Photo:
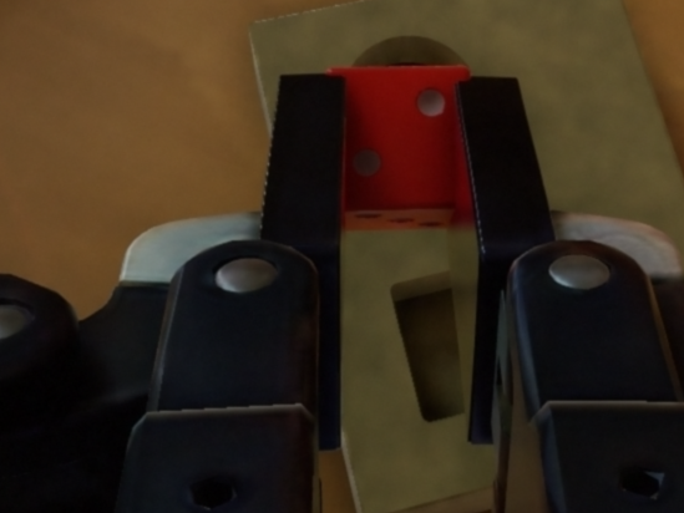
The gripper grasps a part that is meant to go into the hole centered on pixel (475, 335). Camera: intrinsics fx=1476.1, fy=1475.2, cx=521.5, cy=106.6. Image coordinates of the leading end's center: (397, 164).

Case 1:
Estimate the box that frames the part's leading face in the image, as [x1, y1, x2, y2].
[329, 97, 467, 232]
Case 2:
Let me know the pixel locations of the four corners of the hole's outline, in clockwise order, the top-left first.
(388, 285), (525, 252), (564, 387), (423, 423)
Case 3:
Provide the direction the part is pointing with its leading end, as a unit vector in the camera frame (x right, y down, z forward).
[-0.09, 0.23, 0.97]
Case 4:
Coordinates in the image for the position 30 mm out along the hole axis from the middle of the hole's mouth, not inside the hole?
(494, 271)
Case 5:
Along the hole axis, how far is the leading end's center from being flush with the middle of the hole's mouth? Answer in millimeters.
Unclear when looking along the axis: probably 29 to 49 mm. A look from the side would settle it.
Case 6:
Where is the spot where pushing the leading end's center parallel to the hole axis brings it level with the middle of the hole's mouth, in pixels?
(392, 246)
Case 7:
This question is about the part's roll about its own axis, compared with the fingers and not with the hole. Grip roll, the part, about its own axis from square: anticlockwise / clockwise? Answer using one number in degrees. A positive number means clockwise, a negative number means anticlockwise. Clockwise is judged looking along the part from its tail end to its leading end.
-1
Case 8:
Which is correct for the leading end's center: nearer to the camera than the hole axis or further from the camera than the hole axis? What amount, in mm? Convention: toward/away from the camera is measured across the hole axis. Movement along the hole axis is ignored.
further, 10.3 mm
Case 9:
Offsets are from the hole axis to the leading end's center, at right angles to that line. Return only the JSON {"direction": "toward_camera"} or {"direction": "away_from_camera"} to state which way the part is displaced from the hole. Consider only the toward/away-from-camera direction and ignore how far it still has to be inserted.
{"direction": "away_from_camera"}
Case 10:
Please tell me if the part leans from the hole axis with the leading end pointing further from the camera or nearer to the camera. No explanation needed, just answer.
further
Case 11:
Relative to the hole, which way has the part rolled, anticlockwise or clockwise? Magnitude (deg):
clockwise, 13 deg
